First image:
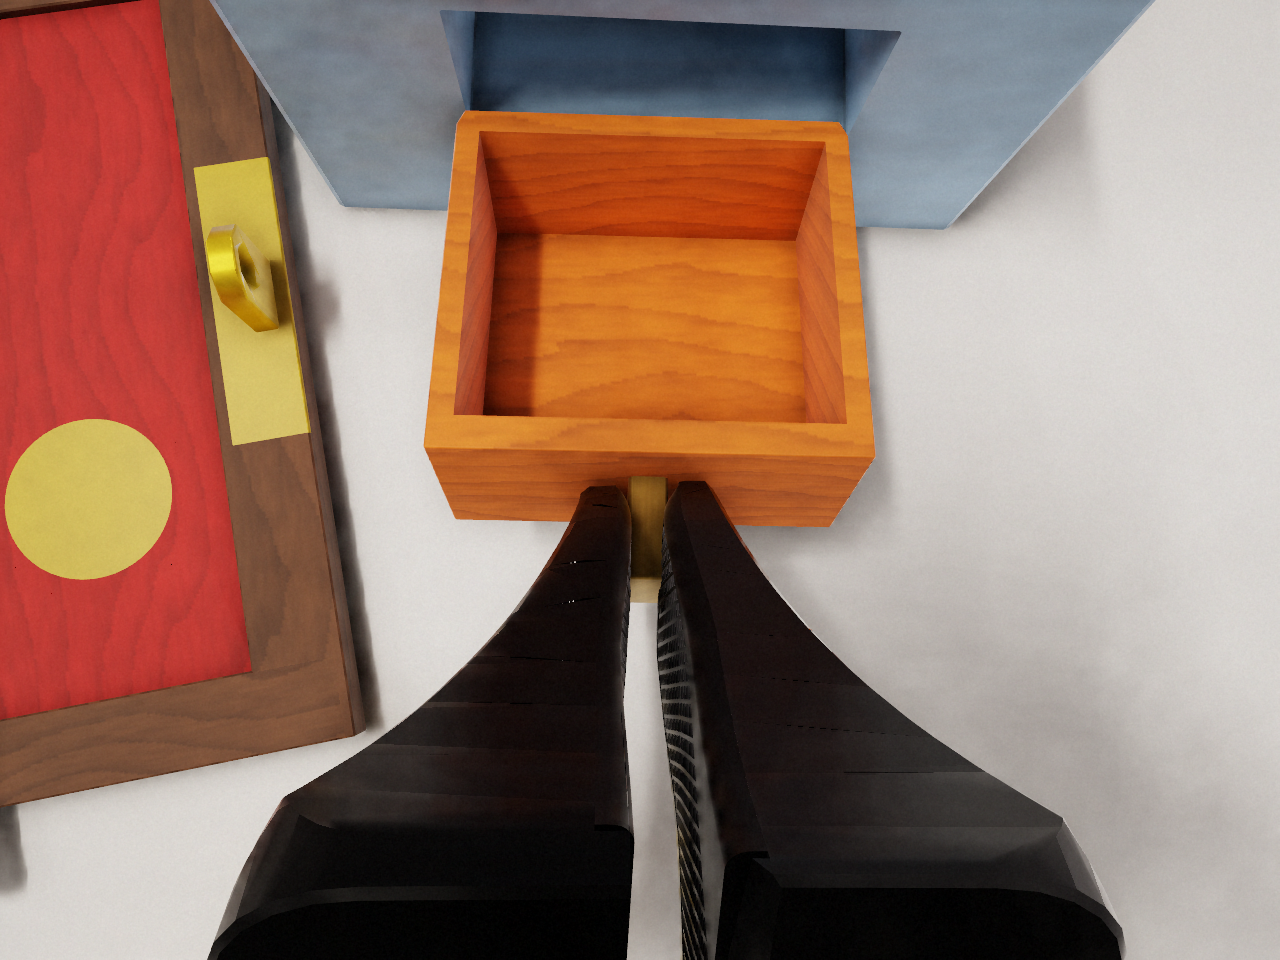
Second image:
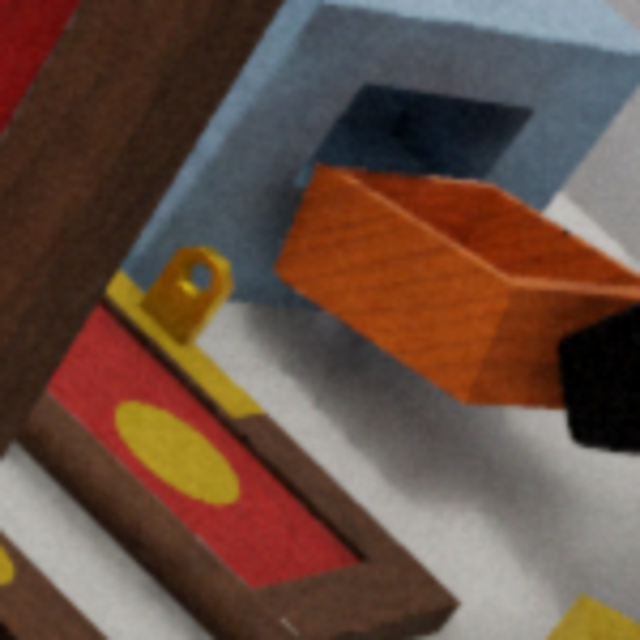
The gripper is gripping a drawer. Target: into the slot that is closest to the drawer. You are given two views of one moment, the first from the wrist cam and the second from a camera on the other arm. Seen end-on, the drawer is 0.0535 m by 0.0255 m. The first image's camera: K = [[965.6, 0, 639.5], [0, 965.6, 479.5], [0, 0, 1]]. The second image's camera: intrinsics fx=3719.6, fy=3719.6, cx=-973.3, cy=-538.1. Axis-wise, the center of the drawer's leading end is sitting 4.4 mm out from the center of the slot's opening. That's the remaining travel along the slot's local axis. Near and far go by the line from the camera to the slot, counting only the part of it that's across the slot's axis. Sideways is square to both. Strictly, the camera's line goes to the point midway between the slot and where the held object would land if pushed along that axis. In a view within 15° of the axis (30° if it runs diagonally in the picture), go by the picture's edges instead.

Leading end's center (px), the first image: [649, 172]
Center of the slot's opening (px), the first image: [665, 82]
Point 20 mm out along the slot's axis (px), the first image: [662, 226]
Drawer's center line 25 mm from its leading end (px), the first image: [648, 317]
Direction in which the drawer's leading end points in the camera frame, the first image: [0.01, -0.93, 0.37]
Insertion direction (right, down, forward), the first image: [0.02, -0.99, 0.14]
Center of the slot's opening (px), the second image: [415, 146]
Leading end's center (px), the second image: [378, 224]
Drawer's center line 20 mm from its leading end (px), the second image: [452, 272]
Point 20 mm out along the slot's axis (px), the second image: [479, 213]
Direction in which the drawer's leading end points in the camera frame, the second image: [-0.45, -0.31, 0.84]
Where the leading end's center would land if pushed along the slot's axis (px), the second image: [364, 209]
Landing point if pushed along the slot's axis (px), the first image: [650, 145]

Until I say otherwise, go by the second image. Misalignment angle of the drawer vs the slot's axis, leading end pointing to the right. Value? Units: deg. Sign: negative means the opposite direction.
-13

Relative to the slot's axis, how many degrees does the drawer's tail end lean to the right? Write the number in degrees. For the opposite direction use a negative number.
13

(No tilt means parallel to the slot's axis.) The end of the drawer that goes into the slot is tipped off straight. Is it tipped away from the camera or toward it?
away

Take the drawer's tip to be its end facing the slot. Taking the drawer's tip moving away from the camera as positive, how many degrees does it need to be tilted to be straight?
-6°

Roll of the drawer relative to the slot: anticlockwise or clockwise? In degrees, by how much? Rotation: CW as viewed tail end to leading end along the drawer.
1° anticlockwise

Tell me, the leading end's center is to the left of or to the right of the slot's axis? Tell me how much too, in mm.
16.3 mm left

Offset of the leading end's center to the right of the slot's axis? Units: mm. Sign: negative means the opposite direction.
-16.3

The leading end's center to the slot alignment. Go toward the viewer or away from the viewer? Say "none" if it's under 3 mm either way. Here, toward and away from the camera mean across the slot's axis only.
Toward

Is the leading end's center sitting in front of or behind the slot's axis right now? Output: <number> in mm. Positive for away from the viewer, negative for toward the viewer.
6.2

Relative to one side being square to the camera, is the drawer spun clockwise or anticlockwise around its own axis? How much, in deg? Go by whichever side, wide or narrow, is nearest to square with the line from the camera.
17° anticlockwise

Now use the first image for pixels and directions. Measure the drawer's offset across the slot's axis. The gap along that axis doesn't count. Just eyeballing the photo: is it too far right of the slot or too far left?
It's too far left.

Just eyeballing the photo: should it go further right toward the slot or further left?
It should go further right.
